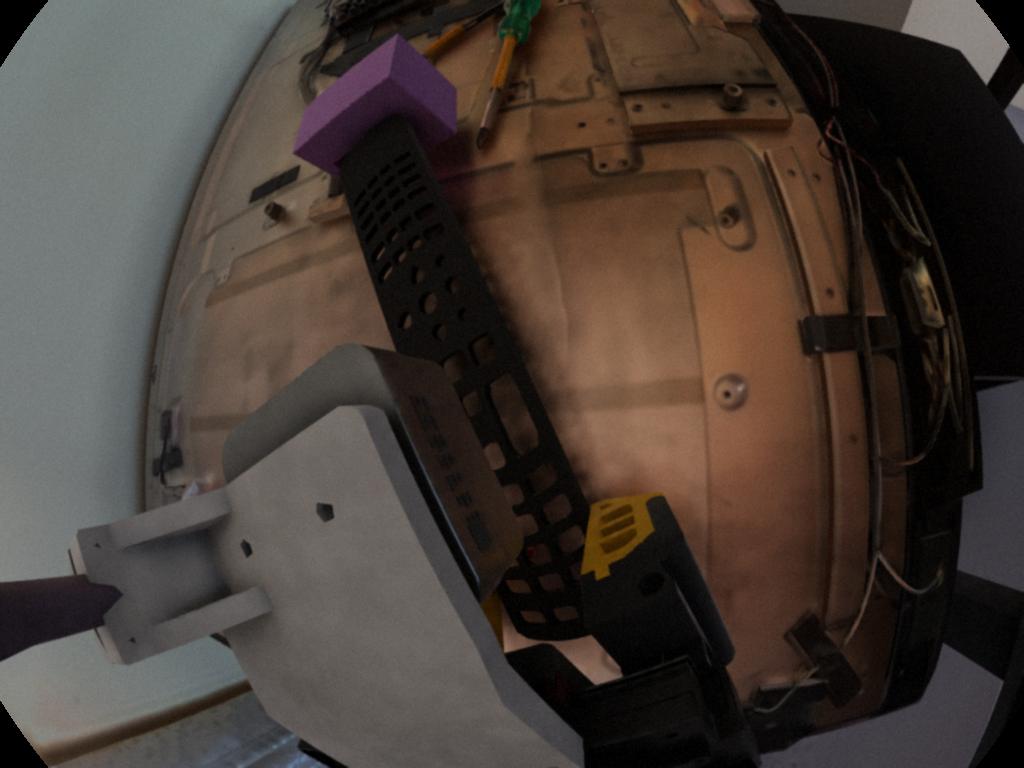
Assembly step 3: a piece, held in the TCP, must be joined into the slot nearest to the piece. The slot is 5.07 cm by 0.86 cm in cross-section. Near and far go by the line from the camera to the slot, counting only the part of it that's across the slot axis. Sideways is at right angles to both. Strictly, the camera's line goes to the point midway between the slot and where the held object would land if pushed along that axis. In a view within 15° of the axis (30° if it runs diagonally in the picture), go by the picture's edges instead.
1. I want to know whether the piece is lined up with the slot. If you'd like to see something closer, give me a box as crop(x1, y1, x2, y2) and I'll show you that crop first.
crop(110, 110, 510, 510)
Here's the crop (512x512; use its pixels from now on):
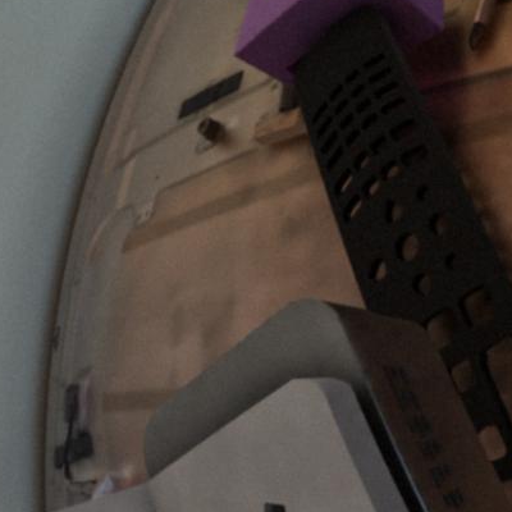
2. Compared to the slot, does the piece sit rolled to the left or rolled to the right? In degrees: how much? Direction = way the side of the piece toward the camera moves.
Right, 0.1°
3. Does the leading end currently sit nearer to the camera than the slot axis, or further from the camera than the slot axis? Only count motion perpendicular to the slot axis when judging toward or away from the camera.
Nearer
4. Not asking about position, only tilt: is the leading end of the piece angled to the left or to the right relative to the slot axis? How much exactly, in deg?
Left, 17.8°
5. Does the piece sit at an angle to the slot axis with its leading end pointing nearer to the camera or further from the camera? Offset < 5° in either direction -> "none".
Further
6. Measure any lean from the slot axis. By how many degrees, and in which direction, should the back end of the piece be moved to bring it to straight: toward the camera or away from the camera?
8.2°, away from the camera
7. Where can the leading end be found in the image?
(330, 35)
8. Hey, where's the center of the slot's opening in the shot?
(326, 46)
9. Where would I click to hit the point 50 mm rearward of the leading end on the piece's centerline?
(359, 111)
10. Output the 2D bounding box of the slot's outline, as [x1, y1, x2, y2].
[285, 17, 374, 74]
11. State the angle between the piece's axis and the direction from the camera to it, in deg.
39.8°
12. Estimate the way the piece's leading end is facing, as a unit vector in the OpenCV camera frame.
[-0.40, -0.89, 0.19]
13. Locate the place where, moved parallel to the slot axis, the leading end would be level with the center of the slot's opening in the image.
(331, 30)
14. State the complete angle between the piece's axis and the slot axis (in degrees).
19.5°
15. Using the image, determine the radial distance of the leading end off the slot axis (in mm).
11 mm
